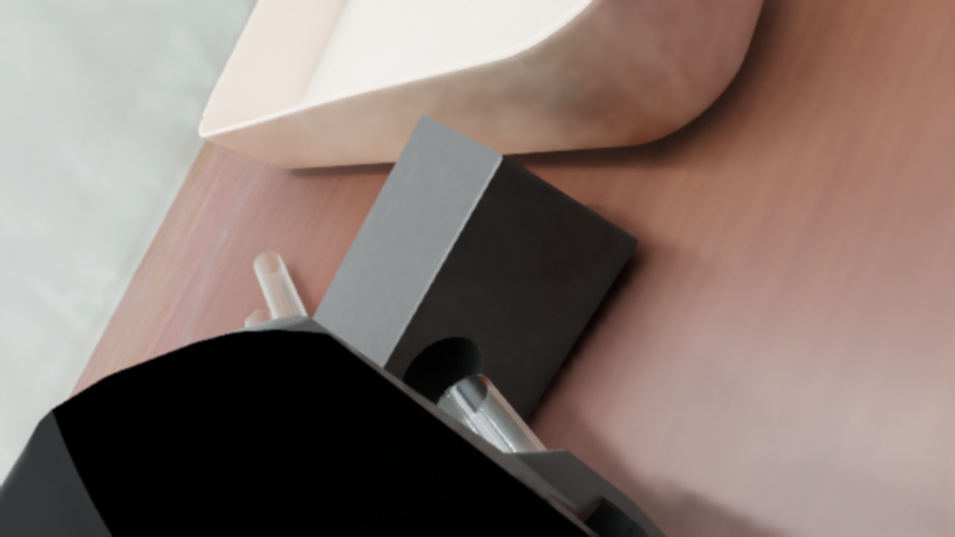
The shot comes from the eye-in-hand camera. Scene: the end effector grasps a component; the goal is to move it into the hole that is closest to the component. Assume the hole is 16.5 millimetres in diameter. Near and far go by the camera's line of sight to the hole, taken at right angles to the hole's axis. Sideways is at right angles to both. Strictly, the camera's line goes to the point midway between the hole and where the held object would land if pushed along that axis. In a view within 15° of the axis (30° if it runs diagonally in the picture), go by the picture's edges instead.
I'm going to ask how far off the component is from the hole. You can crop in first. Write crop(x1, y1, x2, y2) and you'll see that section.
crop(340, 300, 550, 510)
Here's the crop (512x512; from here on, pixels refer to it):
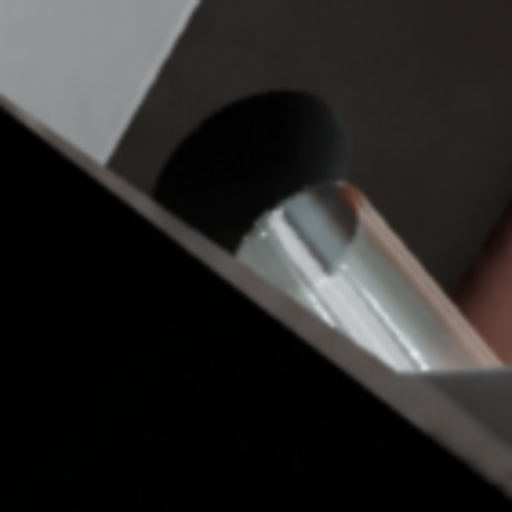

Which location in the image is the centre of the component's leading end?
(299, 242)

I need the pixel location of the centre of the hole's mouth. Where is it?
(254, 186)

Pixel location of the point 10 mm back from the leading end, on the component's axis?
(371, 336)

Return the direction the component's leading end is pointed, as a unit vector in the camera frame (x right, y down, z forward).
[-0.53, -0.51, 0.67]

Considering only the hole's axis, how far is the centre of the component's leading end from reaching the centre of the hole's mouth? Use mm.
2.2 mm

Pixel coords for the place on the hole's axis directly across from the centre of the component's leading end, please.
(266, 203)

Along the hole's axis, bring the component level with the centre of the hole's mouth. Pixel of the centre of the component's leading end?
(286, 225)

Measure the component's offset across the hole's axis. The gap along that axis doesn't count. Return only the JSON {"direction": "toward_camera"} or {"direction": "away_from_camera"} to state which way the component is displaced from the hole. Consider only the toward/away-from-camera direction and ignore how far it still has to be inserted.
{"direction": "away_from_camera"}

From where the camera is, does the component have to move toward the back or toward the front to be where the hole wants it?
front

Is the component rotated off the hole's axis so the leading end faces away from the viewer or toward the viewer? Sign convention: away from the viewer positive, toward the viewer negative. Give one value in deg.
-9

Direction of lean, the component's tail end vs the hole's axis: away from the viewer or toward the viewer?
away

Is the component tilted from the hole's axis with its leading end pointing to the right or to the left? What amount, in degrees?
0 degrees
